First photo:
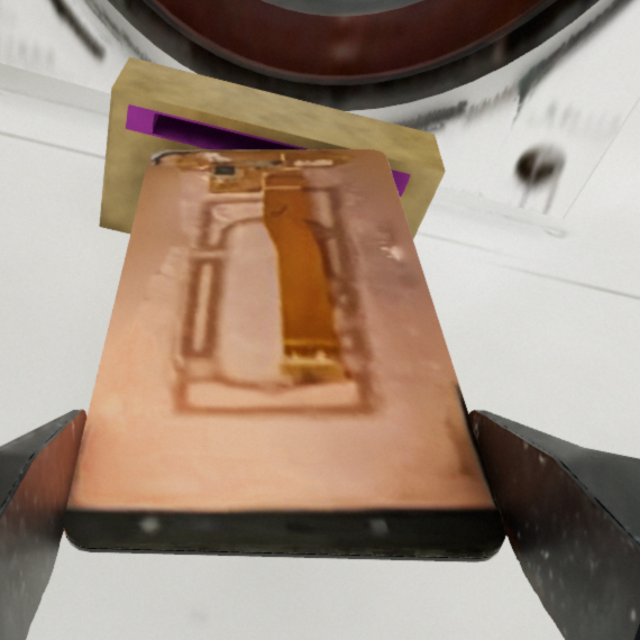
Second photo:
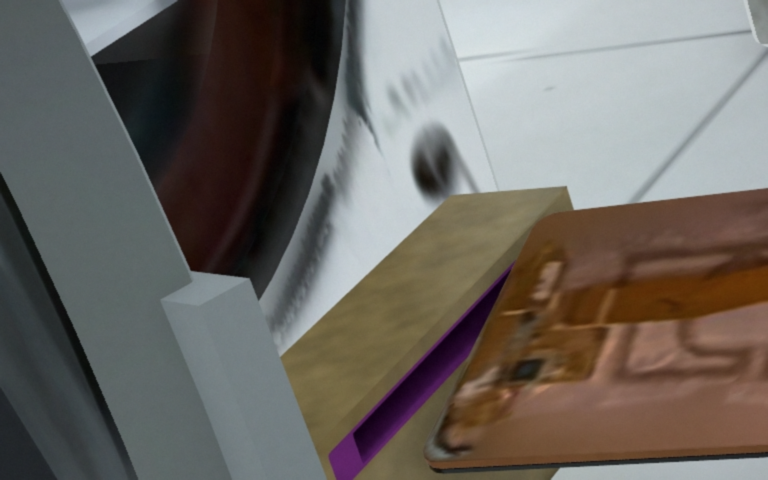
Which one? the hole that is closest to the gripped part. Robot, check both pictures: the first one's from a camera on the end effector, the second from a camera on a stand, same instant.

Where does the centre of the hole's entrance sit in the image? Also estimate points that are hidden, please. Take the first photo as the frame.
x=268, y=151
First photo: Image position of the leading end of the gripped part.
x=266, y=153
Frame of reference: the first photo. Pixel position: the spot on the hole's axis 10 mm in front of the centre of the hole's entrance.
x=266, y=165
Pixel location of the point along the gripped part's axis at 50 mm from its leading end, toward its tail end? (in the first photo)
x=269, y=235
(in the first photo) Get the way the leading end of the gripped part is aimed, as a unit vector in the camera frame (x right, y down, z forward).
[0.05, -0.72, 0.69]
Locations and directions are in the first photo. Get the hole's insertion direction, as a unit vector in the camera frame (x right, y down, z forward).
[0.11, -0.72, 0.69]
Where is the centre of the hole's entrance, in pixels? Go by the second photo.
x=454, y=347
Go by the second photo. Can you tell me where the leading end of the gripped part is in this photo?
x=482, y=337
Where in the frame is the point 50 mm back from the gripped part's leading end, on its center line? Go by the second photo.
x=720, y=317
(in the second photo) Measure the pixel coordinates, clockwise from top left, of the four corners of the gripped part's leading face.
x=535, y=219, x=540, y=231, x=424, y=466, x=418, y=454
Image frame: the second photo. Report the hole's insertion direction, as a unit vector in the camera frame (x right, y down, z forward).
[-0.82, 0.05, 0.57]
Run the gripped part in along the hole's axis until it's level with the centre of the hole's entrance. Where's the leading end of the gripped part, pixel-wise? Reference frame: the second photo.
x=448, y=338
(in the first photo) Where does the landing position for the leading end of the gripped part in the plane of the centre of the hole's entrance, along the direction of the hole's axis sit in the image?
x=267, y=143
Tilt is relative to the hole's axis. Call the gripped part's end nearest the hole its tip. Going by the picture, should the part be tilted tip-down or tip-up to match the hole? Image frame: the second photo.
tip-up
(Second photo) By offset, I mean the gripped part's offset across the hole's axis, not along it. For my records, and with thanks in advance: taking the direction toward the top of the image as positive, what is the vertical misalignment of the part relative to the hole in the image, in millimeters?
+1.8 mm
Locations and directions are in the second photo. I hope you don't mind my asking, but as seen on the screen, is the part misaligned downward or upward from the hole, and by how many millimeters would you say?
Upward, 1.8 mm
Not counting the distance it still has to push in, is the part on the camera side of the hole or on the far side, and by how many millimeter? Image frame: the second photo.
On the camera side, 2.0 mm.
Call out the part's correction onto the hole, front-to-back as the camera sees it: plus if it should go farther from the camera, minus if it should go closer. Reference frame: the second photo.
+2.0 mm
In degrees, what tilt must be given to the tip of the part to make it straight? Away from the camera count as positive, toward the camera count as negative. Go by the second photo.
+3°
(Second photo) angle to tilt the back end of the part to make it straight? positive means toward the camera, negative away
+3°
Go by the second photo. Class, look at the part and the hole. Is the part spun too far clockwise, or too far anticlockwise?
anticlockwise
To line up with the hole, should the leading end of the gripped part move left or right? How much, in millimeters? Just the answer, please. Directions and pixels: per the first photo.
right, 0.6 mm
